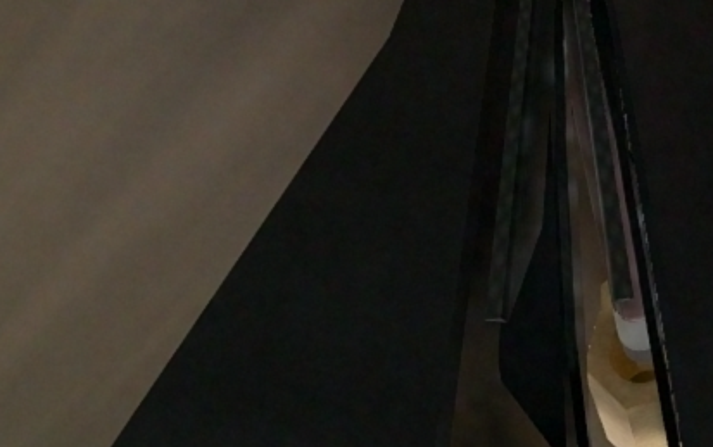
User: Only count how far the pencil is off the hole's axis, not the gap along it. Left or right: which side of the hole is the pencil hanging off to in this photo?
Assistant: right

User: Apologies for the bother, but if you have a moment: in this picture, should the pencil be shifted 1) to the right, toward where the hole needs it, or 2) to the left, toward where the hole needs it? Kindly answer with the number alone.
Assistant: 2

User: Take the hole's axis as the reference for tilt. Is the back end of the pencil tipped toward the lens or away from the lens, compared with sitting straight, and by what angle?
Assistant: Away from the lens, 9°

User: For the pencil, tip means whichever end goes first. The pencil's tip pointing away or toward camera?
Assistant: toward
